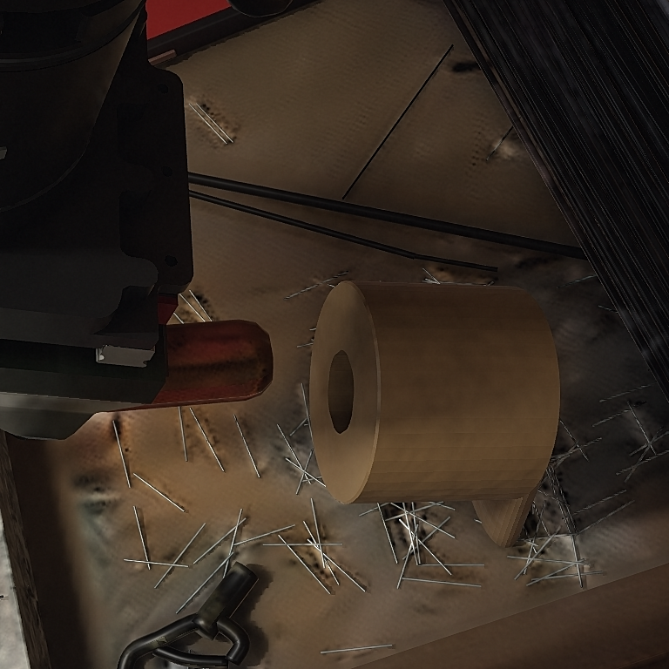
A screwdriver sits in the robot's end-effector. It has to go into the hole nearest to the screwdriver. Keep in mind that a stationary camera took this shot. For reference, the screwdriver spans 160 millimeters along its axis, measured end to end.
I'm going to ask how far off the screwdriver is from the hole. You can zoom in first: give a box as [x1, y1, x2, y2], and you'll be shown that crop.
[120, 240, 390, 510]
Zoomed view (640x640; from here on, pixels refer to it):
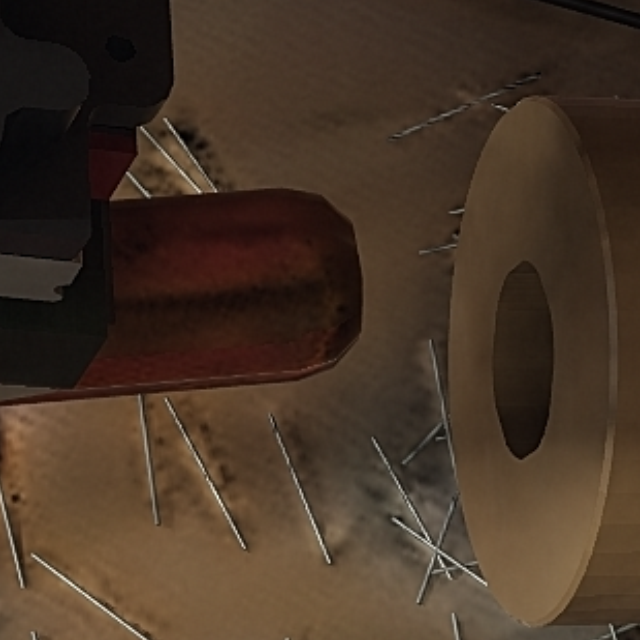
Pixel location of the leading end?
(363, 278)
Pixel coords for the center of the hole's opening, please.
(522, 360)
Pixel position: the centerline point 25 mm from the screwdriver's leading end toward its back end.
(129, 297)
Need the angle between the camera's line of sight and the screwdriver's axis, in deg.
84°
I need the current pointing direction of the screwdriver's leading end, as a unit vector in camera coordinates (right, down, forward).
[0.98, -0.08, 0.16]
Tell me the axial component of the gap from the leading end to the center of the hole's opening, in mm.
17.5 mm
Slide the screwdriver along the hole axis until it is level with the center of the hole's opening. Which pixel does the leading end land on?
(517, 280)
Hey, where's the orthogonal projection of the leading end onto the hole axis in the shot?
(366, 359)
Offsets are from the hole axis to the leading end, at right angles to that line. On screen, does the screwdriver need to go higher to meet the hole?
No
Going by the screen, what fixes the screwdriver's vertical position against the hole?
Bring it lower
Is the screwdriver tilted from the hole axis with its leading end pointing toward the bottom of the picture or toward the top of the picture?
Up
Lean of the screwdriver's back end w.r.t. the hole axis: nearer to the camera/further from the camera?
Further
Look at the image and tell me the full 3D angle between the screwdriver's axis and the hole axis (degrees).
10°
